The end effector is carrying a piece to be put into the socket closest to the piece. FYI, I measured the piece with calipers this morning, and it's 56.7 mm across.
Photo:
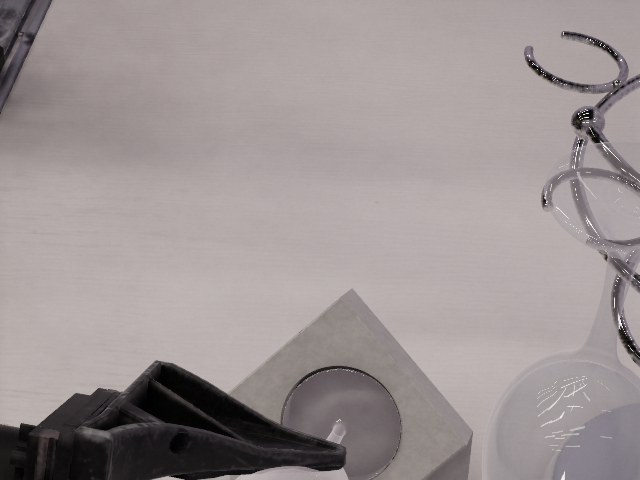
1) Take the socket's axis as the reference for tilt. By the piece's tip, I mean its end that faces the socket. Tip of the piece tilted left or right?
Left

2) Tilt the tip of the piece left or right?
Right

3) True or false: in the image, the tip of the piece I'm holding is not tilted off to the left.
False

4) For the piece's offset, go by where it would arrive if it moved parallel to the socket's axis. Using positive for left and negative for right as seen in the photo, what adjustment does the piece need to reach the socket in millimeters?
+1.2 mm
